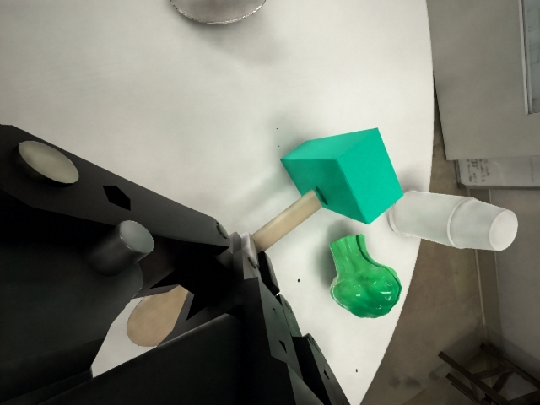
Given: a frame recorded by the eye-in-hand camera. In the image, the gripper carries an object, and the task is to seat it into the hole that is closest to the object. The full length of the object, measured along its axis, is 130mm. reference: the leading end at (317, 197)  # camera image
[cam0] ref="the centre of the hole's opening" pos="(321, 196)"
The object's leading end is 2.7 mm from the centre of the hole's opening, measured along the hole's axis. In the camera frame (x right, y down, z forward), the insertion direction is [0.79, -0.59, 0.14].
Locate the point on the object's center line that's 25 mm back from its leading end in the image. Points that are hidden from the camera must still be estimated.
(286, 221)
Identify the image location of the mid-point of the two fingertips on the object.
(244, 253)
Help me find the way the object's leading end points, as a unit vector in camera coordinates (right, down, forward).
[0.79, -0.59, 0.15]
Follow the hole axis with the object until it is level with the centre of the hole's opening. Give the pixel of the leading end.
(320, 195)
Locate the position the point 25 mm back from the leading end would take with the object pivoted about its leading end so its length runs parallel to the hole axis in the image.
(286, 221)
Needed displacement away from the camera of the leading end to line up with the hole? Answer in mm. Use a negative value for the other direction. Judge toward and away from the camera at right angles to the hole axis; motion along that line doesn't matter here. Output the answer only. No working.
-0.4
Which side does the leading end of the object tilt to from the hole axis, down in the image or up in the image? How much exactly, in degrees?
0 degrees
